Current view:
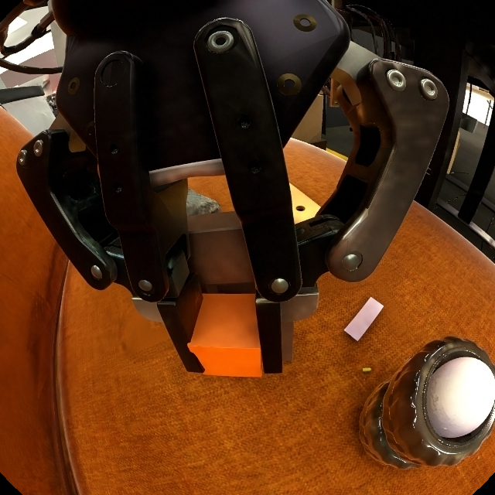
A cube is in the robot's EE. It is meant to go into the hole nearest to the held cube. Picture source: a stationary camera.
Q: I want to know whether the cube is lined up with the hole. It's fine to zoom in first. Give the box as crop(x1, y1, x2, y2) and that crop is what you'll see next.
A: crop(160, 230, 310, 380)
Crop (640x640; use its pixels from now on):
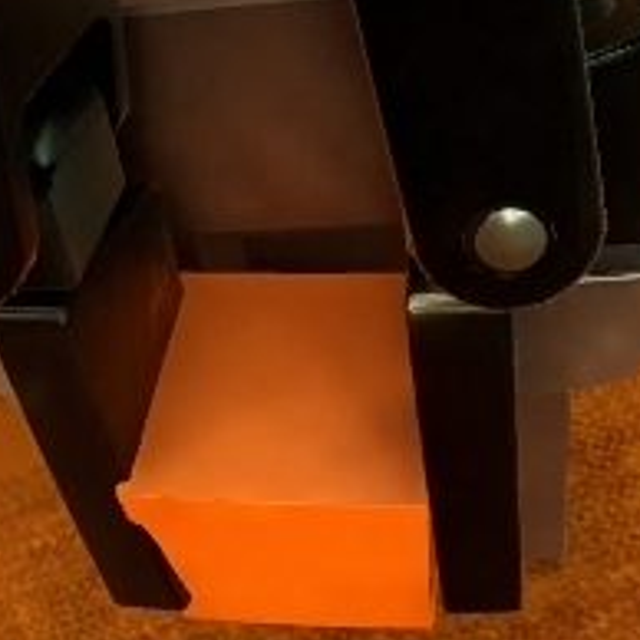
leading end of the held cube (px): (313, 354)
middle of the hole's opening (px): (356, 340)
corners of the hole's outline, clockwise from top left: (191, 233), (489, 216), (502, 428), (248, 436)
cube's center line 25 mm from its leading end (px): (287, 569)
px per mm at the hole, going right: 9.5
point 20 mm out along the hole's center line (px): (338, 485)
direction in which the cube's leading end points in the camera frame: [0.05, -0.57, 0.82]
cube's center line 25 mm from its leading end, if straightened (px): (280, 547)
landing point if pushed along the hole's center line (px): (316, 341)

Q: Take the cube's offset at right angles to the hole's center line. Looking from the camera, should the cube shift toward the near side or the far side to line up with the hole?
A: Near side

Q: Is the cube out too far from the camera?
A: Yes

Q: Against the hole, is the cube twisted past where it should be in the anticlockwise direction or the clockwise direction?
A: clockwise

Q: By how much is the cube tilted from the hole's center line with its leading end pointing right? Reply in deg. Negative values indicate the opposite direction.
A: -2

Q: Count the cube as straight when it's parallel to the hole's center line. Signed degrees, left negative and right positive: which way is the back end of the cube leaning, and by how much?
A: +2°

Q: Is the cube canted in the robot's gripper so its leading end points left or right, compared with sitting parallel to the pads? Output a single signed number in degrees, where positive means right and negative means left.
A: -1

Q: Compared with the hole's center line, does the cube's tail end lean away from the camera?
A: yes
